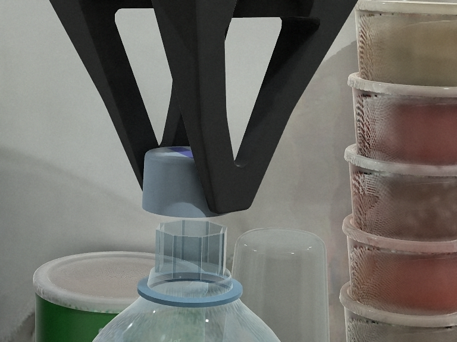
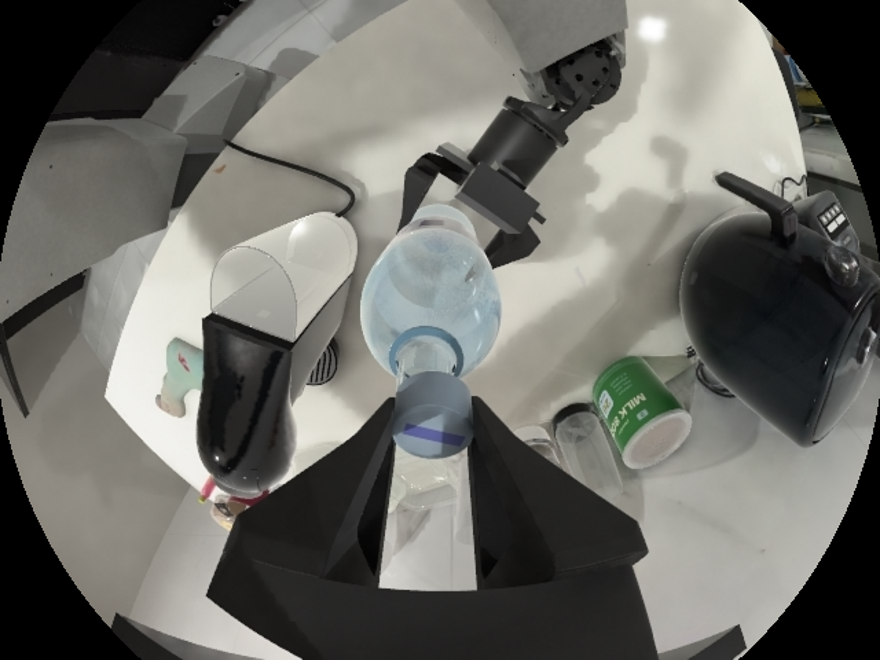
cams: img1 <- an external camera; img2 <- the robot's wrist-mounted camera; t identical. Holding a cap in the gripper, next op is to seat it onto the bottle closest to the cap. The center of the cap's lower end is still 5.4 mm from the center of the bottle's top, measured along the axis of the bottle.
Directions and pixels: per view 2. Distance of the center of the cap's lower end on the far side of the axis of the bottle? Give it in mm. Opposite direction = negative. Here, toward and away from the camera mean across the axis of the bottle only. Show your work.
View 2: leading end at (433, 401), bottle at (423, 388)
View 1: leading end at (187, 207), bottle at (191, 227)
Let g be the gap along the axis, d the offset away from view 2's camera, and s the offset to the right in view 2
s ≈ 4.1 mm
In view 2 it looks 4.5 mm out along the axis: 0.64 g + 0.77 d - 0.02 s = 4.5
In view 1 it looks 6.3 mm out along the axis: 0.97 g + 0.16 d + 0.2 s = 6.3
Solving: g = 5.4 mm, d = 1.5 mm
Final answer: +1.5
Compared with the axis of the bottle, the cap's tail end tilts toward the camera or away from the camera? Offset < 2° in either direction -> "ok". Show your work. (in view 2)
Leading end at (433, 401)
10 mm back along its center line: (432, 420)
If it were straight, that would be at (432, 420)
The difference has a component of 0.3 px away from the camera
At about 1.99 px/mm, that's 0.3 / 1.99 = 0.2 mm
Its tail end leans asin(0.2 / 10) = 1° that way, so its leading end points toward the camera
Final answer: ok
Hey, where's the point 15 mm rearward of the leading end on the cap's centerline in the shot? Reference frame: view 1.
(189, 160)
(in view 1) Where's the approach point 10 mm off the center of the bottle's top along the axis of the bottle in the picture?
(192, 196)
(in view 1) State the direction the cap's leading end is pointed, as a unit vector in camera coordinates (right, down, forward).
[-0.04, 0.98, 0.18]
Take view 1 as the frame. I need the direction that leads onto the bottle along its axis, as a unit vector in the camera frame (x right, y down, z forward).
[-0.03, 0.98, 0.20]
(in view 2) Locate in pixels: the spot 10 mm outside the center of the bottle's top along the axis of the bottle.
(421, 406)
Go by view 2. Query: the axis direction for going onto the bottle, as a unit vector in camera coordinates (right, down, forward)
[0.02, -0.48, 0.88]
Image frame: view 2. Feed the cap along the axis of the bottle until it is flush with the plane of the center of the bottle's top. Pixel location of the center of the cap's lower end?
(433, 392)
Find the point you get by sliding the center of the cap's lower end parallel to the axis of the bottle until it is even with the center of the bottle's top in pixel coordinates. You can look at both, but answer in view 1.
(187, 224)
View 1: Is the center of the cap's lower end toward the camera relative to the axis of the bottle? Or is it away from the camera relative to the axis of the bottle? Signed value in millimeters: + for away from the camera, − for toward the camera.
+4.1
